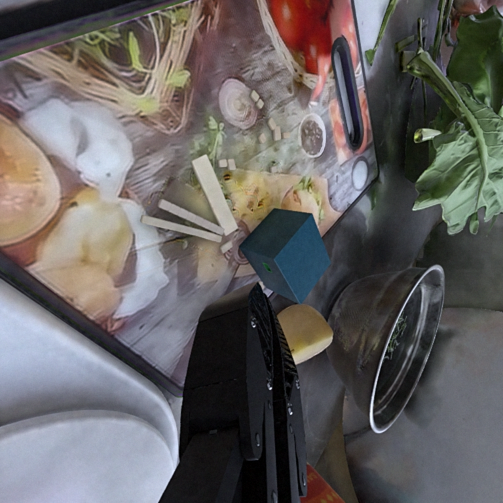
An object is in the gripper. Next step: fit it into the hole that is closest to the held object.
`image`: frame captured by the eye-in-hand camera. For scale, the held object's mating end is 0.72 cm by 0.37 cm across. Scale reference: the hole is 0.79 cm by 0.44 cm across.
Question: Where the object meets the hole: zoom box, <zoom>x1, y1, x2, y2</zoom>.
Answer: <zoom>220, 220, 320, 320</zoom>
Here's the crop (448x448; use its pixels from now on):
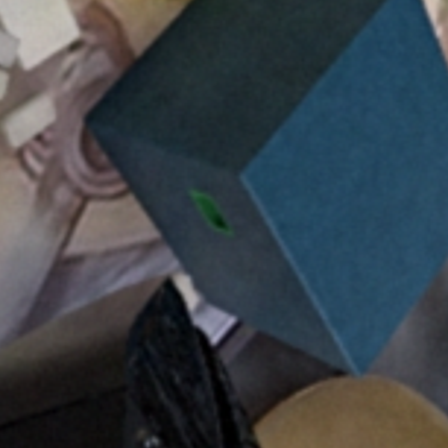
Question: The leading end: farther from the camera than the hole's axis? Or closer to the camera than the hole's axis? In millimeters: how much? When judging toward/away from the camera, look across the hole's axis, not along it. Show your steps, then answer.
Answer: Leading end at (185, 283), hole at (211, 212)
Gap along the axis ≈ 10.9 mm
Pushed straight in, it lands at (227, 231)
Its miss has a component of 4.1 px farther from the camera
Scale that way ≈ 2.08 px/mm
Offset = 4.1 / 2.08 = 2.0 mm
Answer: 2.0 mm farther
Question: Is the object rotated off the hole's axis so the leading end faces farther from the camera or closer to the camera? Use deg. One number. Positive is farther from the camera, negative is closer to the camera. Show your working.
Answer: If it were straight, the object would be seen about 75° from end-on
It's seen about 67° from end-on
Its rear end leans 75 - 67 = 8° closer to the camera, so its leading end points farther from the camera
Answer: 8
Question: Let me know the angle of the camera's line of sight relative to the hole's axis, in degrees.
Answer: 71
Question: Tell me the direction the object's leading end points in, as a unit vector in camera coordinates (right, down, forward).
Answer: [0.61, -0.65, 0.45]
